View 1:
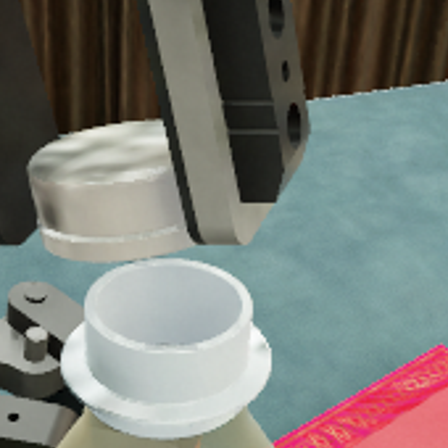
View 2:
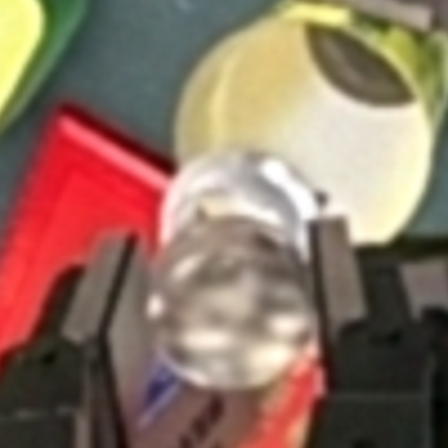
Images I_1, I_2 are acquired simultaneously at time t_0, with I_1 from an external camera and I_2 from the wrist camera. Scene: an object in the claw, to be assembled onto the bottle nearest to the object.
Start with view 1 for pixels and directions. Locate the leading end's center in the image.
(142, 224)
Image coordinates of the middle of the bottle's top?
(170, 301)
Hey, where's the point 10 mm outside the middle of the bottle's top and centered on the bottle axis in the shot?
(172, 249)
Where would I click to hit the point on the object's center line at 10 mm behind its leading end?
(128, 161)
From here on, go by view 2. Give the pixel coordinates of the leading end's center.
(230, 285)
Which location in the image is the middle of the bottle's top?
(225, 250)
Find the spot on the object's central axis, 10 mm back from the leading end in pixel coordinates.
(230, 317)
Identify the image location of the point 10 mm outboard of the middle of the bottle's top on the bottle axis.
(208, 273)
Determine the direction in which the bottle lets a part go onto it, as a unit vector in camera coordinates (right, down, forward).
[0.26, -0.25, 0.93]
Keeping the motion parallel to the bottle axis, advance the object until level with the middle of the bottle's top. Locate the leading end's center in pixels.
(251, 256)
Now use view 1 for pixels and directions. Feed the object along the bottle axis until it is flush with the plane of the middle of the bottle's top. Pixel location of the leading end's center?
(141, 291)
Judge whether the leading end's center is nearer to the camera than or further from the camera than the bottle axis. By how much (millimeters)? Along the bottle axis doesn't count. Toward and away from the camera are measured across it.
2.5 mm further
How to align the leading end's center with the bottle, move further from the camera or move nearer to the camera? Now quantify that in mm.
2.5 mm nearer
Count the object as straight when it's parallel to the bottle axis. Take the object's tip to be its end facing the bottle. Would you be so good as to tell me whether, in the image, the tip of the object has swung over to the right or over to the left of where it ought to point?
It has swung 12° over to the right.
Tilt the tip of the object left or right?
Left
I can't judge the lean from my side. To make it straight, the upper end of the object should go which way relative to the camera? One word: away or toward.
toward
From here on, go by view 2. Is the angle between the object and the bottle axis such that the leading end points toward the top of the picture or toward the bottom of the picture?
up
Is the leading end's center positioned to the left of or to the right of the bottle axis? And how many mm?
4.9 mm right
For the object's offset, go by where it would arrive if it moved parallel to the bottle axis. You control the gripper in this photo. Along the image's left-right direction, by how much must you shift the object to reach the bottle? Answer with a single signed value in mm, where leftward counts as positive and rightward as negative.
+4.9 mm
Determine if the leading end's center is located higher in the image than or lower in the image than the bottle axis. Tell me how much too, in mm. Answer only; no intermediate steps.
0.5 mm lower
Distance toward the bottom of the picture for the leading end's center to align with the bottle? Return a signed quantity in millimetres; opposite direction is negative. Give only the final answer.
-0.5
